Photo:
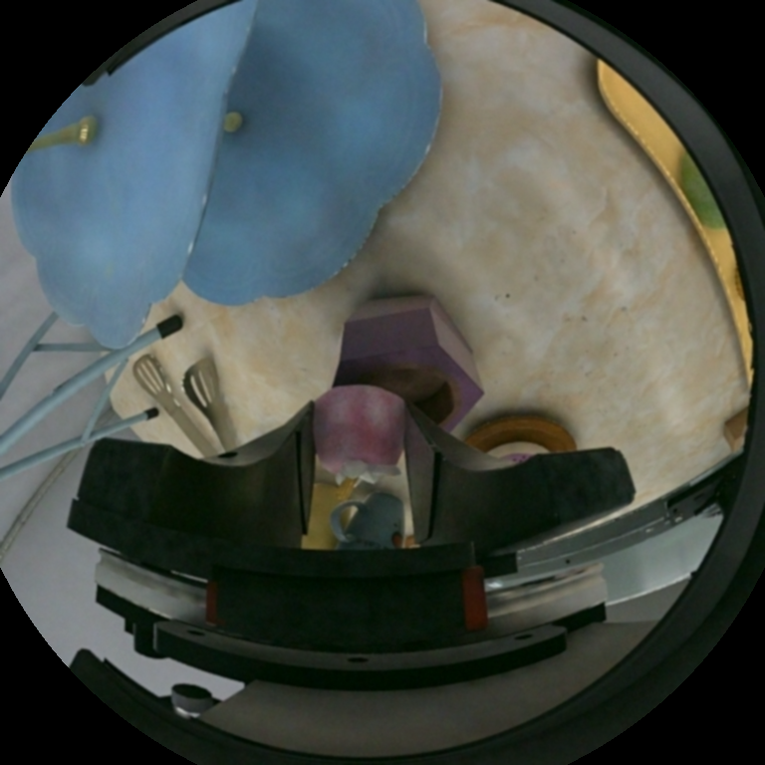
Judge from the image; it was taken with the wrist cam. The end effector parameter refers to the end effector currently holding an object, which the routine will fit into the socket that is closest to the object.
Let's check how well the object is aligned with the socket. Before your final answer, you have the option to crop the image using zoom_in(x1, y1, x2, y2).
zoom_in(270, 330, 560, 620)
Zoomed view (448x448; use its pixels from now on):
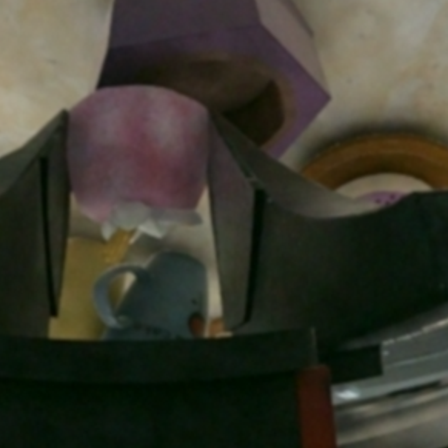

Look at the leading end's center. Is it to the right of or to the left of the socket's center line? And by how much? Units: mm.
23.6 mm left

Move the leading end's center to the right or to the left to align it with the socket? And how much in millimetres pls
23.6 mm right

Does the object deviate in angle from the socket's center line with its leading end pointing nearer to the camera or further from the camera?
nearer

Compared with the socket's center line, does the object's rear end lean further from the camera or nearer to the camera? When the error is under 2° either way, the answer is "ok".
further

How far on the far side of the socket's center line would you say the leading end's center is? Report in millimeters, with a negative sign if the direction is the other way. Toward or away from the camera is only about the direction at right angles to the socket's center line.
-1.0

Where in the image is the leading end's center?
(138, 127)

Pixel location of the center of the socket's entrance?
(204, 119)

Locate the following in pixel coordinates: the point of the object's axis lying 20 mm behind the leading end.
(137, 178)

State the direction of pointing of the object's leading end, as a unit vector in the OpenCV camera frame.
[-0.02, -0.80, 0.59]

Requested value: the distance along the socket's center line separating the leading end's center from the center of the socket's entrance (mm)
3.8

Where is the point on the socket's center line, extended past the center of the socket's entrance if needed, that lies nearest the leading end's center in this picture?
(205, 127)

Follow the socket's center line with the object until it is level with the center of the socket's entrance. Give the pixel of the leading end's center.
(139, 119)

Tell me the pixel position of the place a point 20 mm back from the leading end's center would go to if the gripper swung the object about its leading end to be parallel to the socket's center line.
(136, 176)

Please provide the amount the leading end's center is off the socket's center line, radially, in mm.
23.7

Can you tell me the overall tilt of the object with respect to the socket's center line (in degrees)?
6
